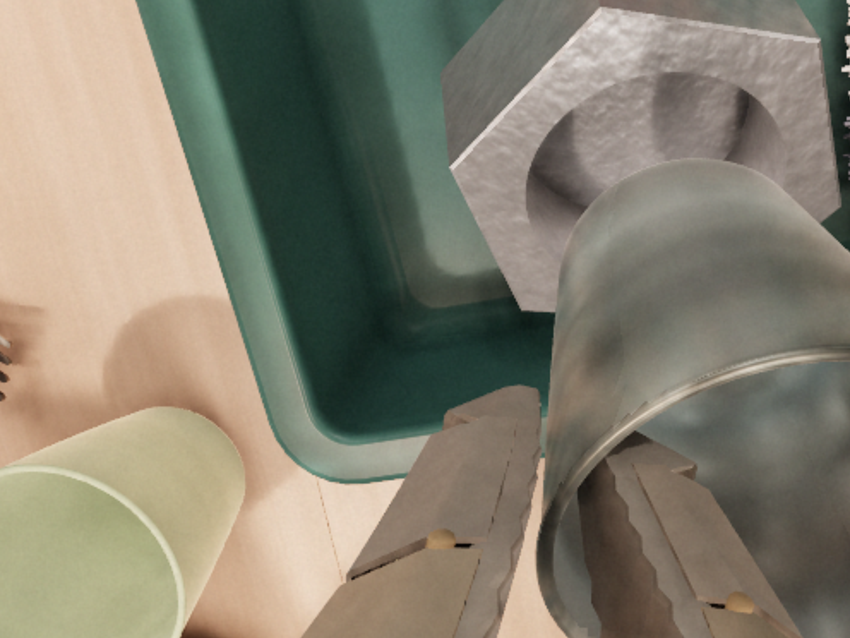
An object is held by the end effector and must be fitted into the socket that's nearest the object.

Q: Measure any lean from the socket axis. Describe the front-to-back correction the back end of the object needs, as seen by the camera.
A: Leaning away from the camera

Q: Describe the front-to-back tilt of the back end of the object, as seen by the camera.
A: Leaning toward the camera

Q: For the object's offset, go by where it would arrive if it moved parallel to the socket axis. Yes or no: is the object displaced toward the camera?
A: Yes

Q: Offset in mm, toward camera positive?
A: 3 mm

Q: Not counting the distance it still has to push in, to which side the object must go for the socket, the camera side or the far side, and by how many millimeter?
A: To the far side, 3 mm.
